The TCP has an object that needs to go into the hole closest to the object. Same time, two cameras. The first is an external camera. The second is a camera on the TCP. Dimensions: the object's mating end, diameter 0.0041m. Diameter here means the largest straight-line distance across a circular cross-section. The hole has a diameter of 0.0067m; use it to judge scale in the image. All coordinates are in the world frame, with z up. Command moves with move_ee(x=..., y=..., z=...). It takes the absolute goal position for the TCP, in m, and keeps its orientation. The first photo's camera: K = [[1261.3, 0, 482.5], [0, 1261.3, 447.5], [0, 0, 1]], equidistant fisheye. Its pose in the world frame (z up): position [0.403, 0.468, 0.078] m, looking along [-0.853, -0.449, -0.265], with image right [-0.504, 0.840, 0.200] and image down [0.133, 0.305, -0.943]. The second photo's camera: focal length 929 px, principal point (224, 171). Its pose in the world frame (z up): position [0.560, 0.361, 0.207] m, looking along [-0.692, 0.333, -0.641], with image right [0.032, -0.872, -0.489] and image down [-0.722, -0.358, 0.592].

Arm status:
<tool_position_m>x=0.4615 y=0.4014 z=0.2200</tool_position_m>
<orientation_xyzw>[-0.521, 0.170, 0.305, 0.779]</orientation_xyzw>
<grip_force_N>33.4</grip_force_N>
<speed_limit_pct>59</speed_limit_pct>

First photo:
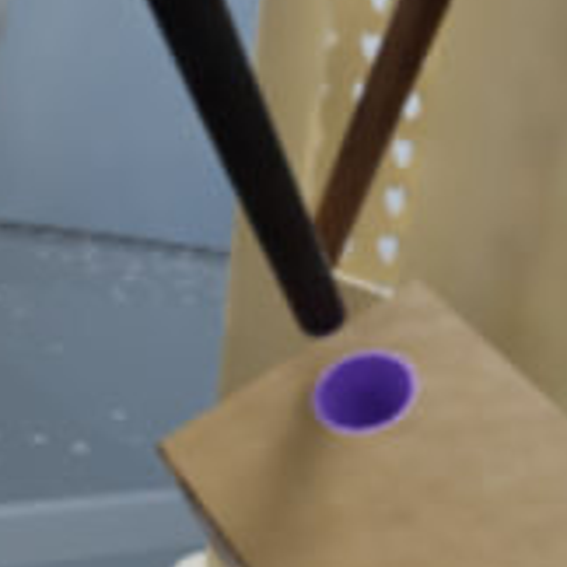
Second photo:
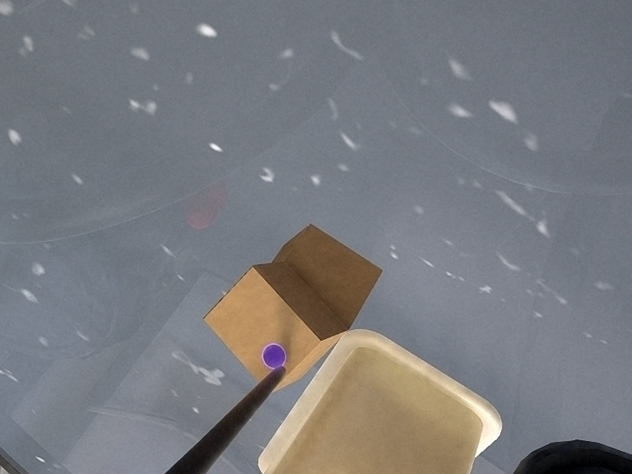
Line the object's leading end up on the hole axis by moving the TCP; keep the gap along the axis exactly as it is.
move_ee(x=0.4630, y=0.4056, z=0.2184)
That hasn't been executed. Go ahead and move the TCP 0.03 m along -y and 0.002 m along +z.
move_ee(x=0.4615, y=0.3714, z=0.2220)
